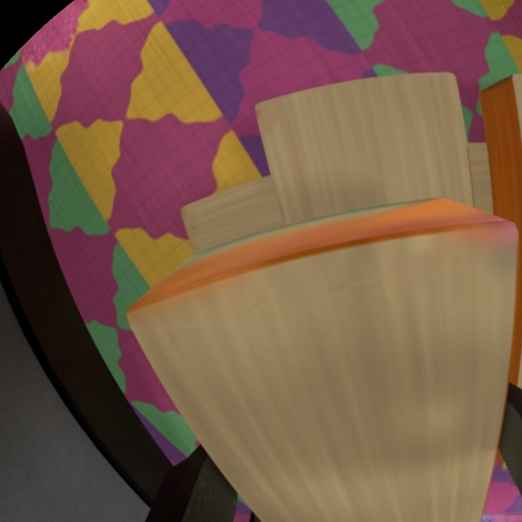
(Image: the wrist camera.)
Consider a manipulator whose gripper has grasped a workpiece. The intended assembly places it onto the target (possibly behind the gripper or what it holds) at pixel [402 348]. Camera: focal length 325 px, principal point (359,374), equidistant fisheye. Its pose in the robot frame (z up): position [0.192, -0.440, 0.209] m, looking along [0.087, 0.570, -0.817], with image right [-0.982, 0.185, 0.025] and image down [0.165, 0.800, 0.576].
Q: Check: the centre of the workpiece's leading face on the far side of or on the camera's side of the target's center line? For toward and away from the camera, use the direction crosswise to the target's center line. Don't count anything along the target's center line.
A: camera's side

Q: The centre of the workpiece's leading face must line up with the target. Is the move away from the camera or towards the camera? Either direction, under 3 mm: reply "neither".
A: away

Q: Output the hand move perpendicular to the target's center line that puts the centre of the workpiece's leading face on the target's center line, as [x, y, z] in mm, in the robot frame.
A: [-21.3, 15.3, 0.0]

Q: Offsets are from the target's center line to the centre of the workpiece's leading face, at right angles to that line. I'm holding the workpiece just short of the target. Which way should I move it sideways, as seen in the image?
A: Right.

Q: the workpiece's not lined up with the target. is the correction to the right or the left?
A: to the right

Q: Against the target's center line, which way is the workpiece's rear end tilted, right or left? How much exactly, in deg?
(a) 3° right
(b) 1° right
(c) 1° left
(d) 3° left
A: a

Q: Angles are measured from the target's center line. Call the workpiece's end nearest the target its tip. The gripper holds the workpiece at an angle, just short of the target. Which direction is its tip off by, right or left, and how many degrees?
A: Left, 3 degrees

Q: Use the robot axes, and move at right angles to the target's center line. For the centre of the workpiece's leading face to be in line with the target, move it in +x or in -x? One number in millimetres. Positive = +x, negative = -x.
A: -21

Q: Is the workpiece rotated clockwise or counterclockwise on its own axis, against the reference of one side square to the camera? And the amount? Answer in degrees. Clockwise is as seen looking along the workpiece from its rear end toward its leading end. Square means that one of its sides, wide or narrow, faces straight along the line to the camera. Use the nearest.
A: counterclockwise, 6°

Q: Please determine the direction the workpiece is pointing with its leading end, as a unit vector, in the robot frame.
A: [0.05, -0.02, -1.00]

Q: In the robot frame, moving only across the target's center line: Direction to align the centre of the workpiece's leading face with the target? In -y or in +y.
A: +y

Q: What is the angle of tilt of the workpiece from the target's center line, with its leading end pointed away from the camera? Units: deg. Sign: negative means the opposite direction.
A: -1
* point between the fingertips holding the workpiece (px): (352,387)
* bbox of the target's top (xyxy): [251, 71, 471, 498]
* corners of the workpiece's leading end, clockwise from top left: (189,255), (449,196), (455,452), (295,481)
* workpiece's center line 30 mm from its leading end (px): (358,438)
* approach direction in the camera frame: [-0.02, -0.58, 0.82]
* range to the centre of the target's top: 15.4 cm
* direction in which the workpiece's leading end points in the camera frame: [-0.08, -0.59, 0.81]
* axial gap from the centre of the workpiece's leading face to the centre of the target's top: 38 mm
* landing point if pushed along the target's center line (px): (351,327)
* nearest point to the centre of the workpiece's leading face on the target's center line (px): (415,398)
